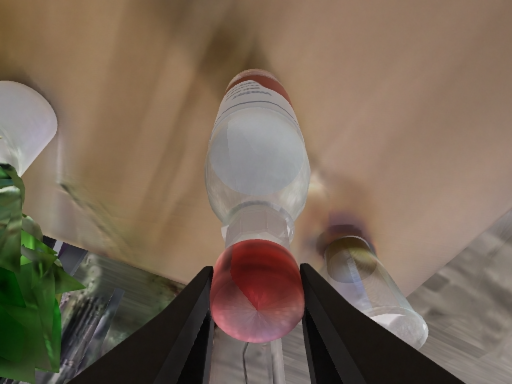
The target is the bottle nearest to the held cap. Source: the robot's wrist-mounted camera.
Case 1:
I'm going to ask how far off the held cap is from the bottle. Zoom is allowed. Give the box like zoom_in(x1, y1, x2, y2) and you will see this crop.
zoom_in(180, 200, 310, 330)
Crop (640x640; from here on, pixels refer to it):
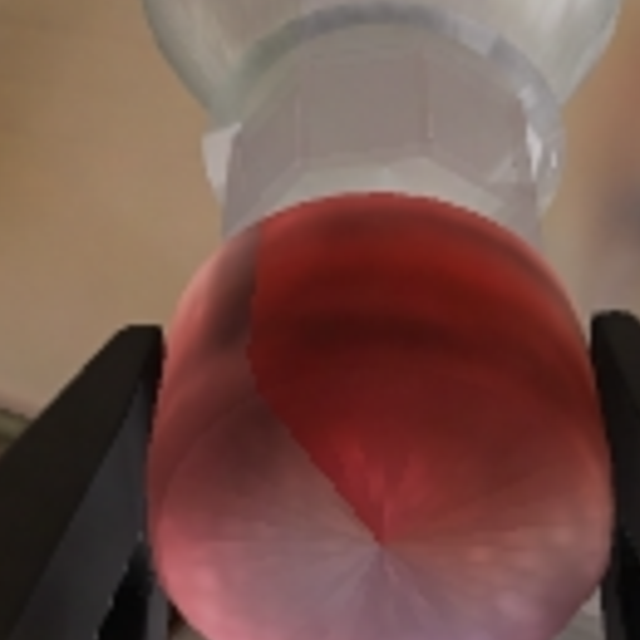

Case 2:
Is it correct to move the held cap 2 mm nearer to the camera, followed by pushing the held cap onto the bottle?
Not yet. Tilt the held cap's back end 7° further from the camera, pivoting on its leading end. Then make that move, and slide it straight on.

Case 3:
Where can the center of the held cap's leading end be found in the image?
[378, 372]

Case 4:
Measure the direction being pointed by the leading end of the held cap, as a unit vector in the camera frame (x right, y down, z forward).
[-0.02, -0.42, 0.91]

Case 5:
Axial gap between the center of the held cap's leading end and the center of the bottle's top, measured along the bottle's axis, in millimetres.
9 mm

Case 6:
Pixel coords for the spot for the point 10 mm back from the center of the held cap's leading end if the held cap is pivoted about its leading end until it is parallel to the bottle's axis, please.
[379, 480]

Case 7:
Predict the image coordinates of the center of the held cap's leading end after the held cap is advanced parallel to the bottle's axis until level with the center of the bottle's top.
[376, 286]

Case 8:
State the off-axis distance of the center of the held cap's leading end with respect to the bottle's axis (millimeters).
2 mm
